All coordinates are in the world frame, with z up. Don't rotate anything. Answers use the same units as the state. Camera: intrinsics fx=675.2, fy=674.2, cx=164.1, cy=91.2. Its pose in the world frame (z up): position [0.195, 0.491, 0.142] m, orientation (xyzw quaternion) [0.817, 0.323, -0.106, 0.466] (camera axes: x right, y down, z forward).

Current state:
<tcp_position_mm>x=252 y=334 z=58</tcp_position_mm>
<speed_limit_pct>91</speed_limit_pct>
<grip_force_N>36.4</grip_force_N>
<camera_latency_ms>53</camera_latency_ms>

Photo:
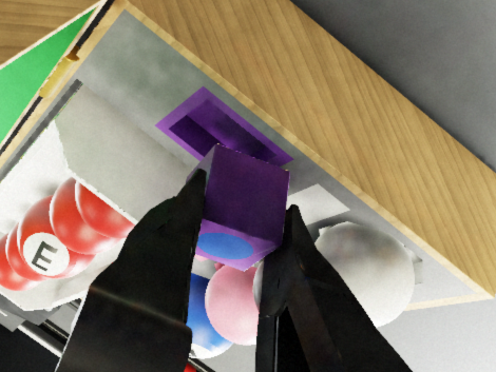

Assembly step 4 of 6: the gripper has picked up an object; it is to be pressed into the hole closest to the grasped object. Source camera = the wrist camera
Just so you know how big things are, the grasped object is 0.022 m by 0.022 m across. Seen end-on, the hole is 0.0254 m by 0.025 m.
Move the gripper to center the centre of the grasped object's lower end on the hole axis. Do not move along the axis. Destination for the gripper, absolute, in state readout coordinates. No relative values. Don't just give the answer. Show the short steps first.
Now at x=252 y=334 z=58
Move by x=-7 y=-5 z=0
x: 252 - 7 = 245
y: 334 - 5 = 329
z: 58 + 0 = 58
Answer: x=245 y=329 z=58
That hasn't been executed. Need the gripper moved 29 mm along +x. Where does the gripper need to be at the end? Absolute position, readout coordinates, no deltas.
x=281 y=334 z=58
